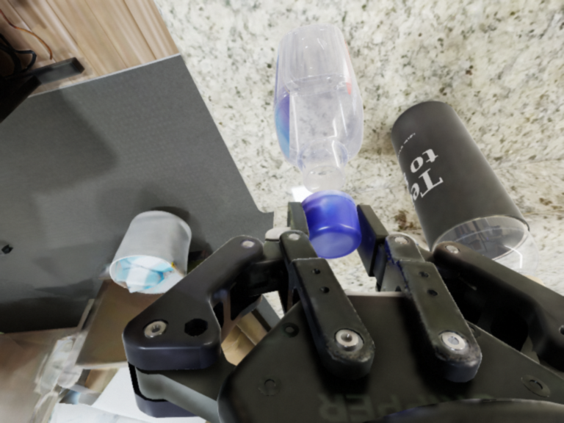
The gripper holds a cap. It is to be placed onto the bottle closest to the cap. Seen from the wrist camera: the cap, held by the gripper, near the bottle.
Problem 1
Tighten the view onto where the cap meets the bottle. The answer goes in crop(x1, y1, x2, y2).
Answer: crop(260, 140, 390, 270)
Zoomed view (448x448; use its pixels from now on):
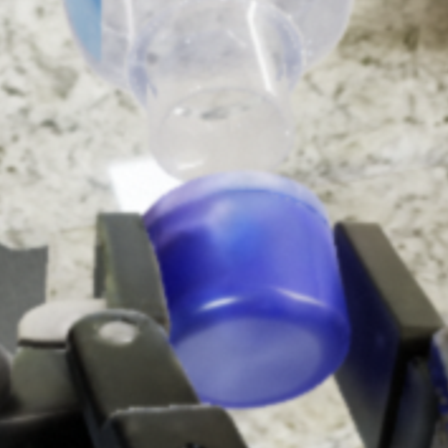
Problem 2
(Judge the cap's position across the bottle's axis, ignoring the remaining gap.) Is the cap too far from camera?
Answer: No
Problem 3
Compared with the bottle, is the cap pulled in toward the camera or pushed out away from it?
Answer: Pulled in
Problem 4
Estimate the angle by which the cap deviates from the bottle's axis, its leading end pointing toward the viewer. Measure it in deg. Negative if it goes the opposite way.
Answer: +1
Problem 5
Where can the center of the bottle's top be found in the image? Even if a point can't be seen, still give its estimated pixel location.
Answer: (221, 137)
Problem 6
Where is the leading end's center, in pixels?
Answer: (231, 237)
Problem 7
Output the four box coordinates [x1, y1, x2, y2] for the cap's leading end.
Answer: [134, 169, 330, 297]
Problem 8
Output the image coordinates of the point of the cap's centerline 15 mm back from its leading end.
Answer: (241, 314)
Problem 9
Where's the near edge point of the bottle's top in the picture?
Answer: (216, 81)
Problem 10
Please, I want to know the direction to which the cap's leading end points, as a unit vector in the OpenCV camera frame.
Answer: [-0.01, -0.76, 0.65]
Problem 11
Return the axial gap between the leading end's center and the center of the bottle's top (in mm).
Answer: 24.7
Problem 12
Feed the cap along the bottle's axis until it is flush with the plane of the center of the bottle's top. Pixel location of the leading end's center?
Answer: (220, 130)
